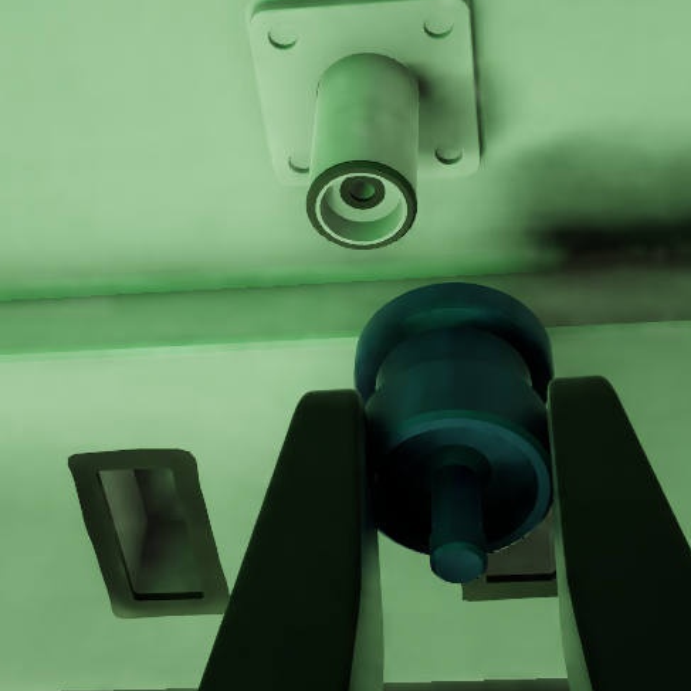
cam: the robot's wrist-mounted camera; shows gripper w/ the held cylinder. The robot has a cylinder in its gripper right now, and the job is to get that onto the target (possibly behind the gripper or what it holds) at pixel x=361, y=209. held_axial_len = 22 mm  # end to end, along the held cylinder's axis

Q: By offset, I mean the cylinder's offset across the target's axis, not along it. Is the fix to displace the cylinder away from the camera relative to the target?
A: No

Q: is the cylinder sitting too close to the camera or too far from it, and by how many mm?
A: too far from the camera, 8 mm

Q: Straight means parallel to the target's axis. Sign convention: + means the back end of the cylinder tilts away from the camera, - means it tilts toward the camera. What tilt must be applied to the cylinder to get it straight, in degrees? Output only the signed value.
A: +5.9

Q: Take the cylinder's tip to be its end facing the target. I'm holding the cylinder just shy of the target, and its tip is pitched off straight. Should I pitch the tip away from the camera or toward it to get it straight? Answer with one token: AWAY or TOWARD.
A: TOWARD

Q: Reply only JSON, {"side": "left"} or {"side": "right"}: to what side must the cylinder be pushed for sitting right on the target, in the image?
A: {"side": "left"}
